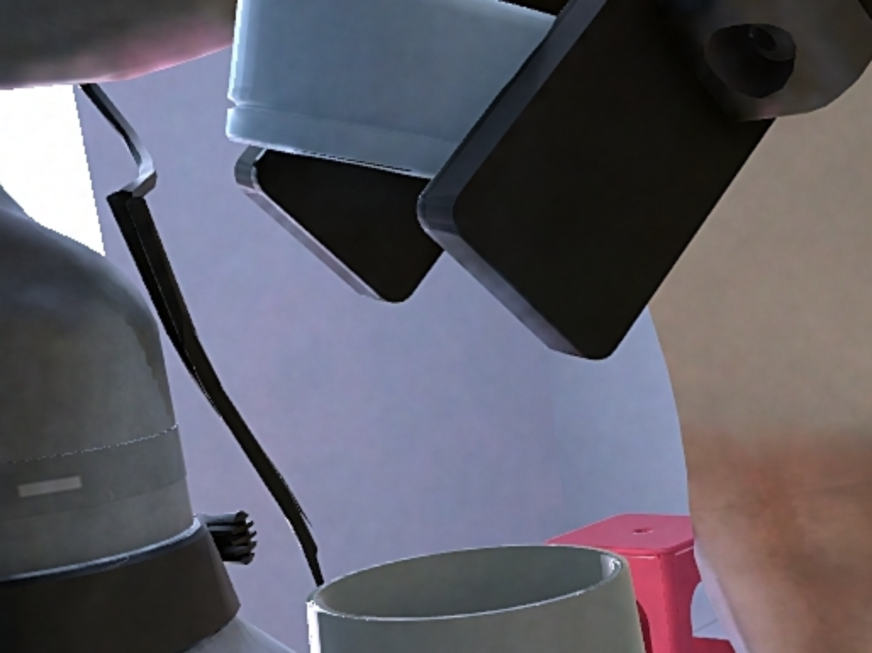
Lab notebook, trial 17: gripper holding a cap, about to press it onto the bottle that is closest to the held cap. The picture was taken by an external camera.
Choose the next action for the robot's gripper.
Tilt the cap's top 13.6 deg left, pivoting on its lower end. Shift the cap 1.2 mm left and 13.2 mm towards the camera. Then push it straight on.

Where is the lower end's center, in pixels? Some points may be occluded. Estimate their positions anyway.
(429, 176)

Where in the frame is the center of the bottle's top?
(471, 579)

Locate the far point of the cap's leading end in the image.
(430, 178)

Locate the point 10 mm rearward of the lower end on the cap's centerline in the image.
(440, 74)

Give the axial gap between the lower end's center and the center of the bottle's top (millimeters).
39.4

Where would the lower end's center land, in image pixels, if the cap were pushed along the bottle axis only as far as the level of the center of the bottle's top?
(479, 551)

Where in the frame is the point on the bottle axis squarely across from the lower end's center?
(416, 172)

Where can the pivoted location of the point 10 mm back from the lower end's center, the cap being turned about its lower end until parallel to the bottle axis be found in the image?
(416, 72)
